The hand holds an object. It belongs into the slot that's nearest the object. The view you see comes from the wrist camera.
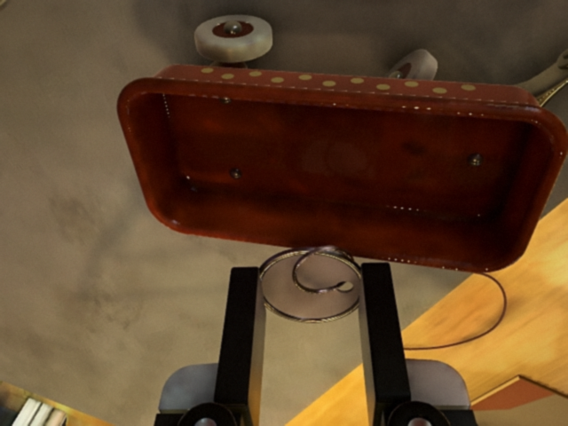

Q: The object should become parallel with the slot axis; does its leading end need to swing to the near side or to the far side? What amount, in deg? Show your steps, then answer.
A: Leading end at (313, 281)
10 mm back along its center line: (314, 311)
If it were straight, that would be at (306, 311)
The difference has a component of 0.9 px to the near side
At about 2.27 px/mm, that's 0.9 / 2.27 = 0.4 mm
Its back end leans asin(0.4 / 10) = 2° that way, so its leading end points to the far side
So: near side, 2 degrees

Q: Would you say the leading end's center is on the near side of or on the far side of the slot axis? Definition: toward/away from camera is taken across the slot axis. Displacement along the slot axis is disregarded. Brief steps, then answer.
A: Leading end at (313, 281), slot at (321, 185)
Gap along the axis ≈ 7.7 mm
Pushed straight in, it lands at (318, 260)
Its miss has a component of 72.3 px to the far side
Scale that way ≈ 2.68 px/mm
Offset = 72.3 / 2.68 = 27.0 mm
So: far side

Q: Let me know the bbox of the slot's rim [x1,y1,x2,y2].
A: [118, 90, 564, 271]

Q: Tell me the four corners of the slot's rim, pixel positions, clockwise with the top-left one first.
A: (118, 90), (564, 124), (505, 271), (159, 226)

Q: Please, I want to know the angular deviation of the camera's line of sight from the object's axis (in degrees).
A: 51 degrees

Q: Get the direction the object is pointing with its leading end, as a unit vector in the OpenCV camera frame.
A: [0.03, -0.68, 0.73]
